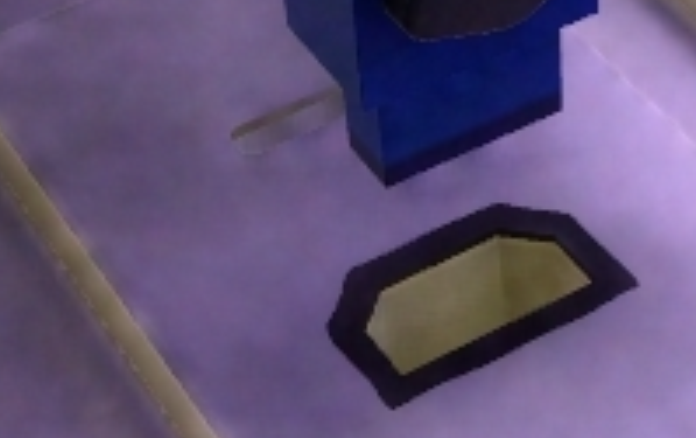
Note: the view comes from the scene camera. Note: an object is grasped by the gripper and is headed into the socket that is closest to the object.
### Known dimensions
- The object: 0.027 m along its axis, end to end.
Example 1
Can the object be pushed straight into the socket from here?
No. Shift the object 6.6 mm closer to the camera. Then push it straight in.
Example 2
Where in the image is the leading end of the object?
(450, 120)
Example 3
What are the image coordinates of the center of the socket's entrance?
(469, 290)
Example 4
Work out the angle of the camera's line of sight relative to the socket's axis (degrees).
44°
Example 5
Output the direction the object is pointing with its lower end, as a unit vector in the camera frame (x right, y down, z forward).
[0.02, 0.70, 0.72]
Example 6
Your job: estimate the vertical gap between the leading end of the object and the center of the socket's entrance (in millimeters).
12.8 mm
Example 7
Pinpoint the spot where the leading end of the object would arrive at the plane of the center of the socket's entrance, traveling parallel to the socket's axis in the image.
(462, 235)
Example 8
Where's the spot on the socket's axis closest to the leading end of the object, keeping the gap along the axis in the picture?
(457, 175)
